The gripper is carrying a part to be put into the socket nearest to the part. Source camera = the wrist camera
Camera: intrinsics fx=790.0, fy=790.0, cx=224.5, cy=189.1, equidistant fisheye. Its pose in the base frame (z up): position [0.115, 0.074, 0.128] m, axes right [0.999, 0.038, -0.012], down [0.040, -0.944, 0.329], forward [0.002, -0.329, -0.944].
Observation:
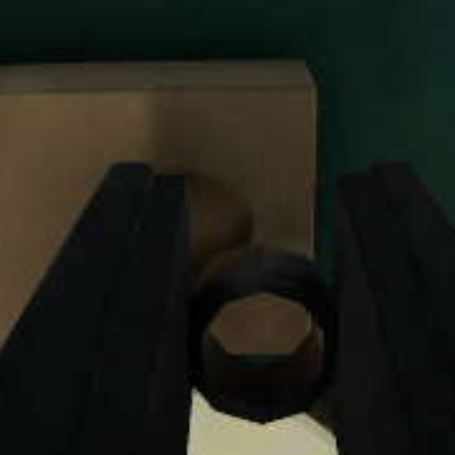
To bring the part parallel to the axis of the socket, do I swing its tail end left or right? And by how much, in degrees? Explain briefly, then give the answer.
Leading end at (260, 312)
10 mm back along its center line: (262, 348)
If it were straight, that would be at (264, 364)
The difference has a component of 2.3 px left
At about 11.11 px/mm, that's 2.3 / 11.11 = 0.2 mm
Its tail end leans asin(0.2 / 10) = 1° that way, so its leading end points right
So: right, 1°
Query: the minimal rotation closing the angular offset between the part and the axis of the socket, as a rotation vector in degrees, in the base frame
[9, 1, 0]
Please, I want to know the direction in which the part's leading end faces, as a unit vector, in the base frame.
[0.02, -0.16, -0.99]
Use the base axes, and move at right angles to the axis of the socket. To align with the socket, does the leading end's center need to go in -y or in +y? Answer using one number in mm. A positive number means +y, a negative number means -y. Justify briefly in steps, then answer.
Move right ≈ -8.9 mm, along [1.00, -0.01, 0.00]
Move away from the camera ≈ -2.9 mm, along [-0.01, -1.00, 0.00]
y: -8.9 × -0.01 + -2.9 × -1.0 = 3.0 mm
So: 3.0
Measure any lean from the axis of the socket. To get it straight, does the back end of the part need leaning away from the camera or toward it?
Away from the camera
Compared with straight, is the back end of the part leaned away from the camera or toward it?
Toward the camera
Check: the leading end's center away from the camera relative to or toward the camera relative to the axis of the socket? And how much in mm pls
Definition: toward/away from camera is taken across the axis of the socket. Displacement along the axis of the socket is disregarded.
away, 2.9 mm
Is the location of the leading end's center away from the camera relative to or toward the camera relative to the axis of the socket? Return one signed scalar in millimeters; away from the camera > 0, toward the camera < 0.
2.9
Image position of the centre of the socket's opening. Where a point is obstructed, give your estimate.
(180, 237)
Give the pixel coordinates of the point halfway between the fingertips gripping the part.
(261, 279)
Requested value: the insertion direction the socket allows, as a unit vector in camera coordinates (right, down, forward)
[0.01, -0.33, 0.94]
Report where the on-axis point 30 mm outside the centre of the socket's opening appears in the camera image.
(157, 381)
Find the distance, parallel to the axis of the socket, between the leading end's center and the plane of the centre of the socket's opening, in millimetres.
12.0 mm
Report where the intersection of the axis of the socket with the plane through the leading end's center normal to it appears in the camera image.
(173, 283)
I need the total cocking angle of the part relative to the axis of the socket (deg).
9°
